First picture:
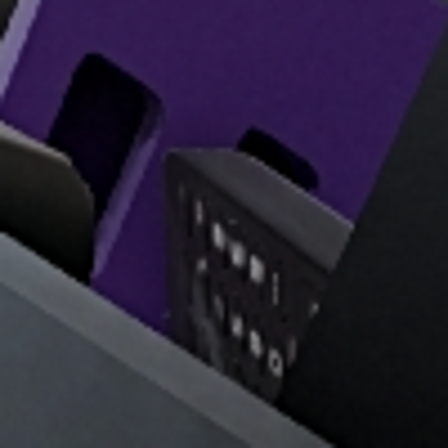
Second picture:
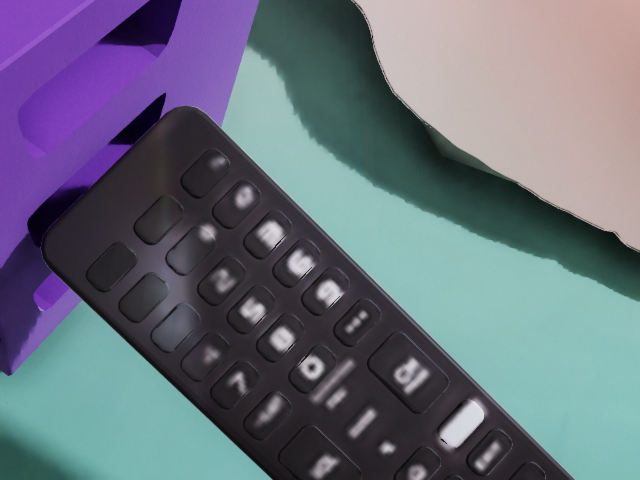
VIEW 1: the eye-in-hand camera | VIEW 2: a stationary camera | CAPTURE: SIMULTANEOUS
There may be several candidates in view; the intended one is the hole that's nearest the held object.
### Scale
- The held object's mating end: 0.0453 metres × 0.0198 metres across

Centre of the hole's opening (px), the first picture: [245, 244]
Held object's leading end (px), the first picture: [203, 244]
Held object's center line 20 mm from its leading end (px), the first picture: [240, 277]
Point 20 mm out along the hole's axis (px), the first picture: [270, 262]
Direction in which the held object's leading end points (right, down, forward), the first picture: [-0.40, -0.42, 0.82]
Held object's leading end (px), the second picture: [113, 172]
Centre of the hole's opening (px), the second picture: [100, 173]
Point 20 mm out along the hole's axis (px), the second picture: [170, 223]
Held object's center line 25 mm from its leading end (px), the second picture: [197, 254]
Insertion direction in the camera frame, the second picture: [-0.82, -0.58, 0.04]
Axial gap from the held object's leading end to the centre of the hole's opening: 5.6 mm
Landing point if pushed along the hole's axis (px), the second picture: [92, 158]
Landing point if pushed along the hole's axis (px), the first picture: [197, 239]

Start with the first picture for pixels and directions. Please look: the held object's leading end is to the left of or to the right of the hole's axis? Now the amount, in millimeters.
10.4 mm left

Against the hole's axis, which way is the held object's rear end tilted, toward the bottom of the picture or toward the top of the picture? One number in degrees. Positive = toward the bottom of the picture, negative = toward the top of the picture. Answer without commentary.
8

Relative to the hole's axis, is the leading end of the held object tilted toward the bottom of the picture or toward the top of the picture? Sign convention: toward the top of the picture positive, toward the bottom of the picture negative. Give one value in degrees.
8

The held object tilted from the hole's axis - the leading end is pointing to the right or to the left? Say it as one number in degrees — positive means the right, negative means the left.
-8

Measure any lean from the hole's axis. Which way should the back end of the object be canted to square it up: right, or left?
It should be canted left.

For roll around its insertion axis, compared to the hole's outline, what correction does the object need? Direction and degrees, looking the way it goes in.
Clockwise 28°

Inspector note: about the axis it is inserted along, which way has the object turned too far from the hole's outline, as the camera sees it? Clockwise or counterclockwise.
counterclockwise

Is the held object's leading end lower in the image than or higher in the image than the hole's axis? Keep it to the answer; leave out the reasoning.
Higher
